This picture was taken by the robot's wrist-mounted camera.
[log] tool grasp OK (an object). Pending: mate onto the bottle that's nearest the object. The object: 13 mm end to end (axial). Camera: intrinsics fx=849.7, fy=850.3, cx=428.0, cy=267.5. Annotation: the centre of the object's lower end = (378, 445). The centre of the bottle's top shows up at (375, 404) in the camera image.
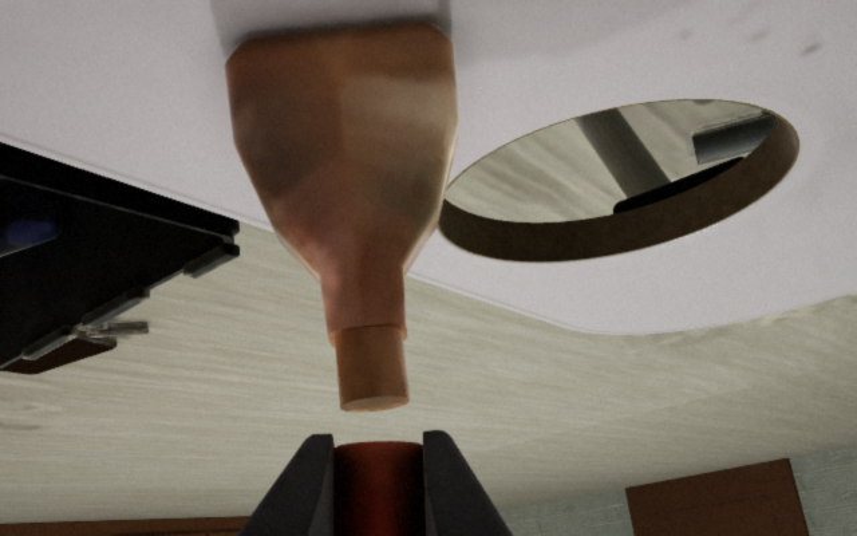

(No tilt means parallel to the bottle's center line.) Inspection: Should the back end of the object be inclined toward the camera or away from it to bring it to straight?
The back end should be inclined 3° toward the camera.
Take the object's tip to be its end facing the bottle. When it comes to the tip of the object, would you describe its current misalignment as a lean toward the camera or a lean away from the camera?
Toward
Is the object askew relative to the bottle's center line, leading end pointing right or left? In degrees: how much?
5 degrees right
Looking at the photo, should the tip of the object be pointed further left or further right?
It should be pointed further left.
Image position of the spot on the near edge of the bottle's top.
(374, 396)
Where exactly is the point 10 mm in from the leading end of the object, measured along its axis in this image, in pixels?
(380, 525)
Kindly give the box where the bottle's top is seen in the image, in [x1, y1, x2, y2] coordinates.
[340, 396, 409, 412]
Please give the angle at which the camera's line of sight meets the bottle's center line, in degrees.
78
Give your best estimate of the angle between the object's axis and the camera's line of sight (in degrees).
84
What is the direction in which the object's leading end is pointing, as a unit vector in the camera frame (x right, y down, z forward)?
[-0.03, -0.95, 0.30]
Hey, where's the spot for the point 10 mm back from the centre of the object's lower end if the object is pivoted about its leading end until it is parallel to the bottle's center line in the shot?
(386, 525)
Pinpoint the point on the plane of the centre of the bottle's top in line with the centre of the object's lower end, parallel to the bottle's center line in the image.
(374, 404)
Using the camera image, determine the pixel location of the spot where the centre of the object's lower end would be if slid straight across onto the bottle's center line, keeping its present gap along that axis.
(379, 445)
